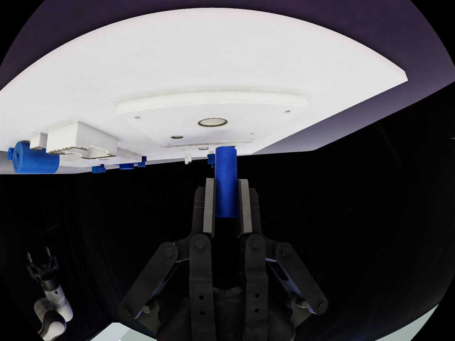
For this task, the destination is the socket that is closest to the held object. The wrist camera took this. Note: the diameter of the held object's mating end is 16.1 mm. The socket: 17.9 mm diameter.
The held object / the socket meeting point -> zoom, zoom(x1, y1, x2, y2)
zoom(140, 80, 300, 240)
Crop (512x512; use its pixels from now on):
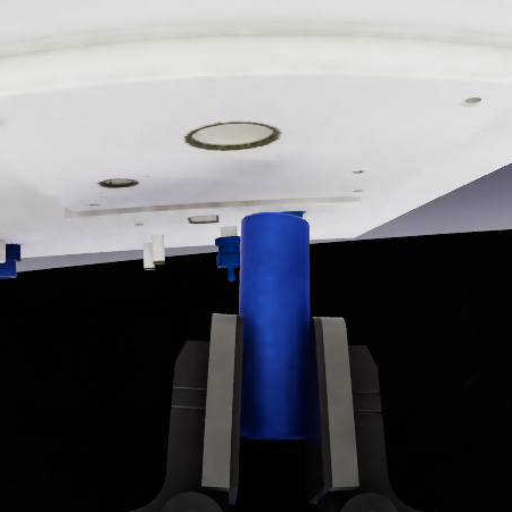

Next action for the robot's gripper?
Swing the held object's tail end 4° to the right and 9° away from the viewer, pivoting on its leading end. Shift the held object 8.4 mm to the left and 10.2 mm toward the viewer. Then push it straight in.

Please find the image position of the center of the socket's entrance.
(232, 137)

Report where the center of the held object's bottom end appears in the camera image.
(275, 220)

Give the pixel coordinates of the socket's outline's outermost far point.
(234, 148)

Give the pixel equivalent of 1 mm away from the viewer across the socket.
1.3

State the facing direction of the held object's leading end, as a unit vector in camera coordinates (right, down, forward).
[0.01, -0.98, 0.18]

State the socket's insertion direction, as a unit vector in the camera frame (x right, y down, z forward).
[-0.06, -1.00, 0.02]

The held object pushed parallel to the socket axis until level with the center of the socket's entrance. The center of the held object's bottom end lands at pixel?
(270, 147)

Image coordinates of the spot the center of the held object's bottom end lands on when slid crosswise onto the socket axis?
(236, 216)

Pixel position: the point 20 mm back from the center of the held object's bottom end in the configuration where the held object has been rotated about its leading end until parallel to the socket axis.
(280, 307)
